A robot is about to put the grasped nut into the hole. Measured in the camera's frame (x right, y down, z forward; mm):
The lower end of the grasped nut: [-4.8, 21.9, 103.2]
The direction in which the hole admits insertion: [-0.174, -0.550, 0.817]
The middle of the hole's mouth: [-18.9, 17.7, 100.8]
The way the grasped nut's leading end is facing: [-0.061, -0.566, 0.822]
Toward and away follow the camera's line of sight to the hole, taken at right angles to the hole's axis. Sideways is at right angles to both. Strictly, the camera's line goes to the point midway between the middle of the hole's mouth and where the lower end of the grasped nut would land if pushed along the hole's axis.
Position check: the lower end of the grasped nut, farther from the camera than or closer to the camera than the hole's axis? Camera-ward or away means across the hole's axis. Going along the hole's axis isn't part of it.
farther
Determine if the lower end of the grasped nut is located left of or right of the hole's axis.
right
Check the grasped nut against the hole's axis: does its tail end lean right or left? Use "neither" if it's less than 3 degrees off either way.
left
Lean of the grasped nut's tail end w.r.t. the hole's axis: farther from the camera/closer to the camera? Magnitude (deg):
0 degrees
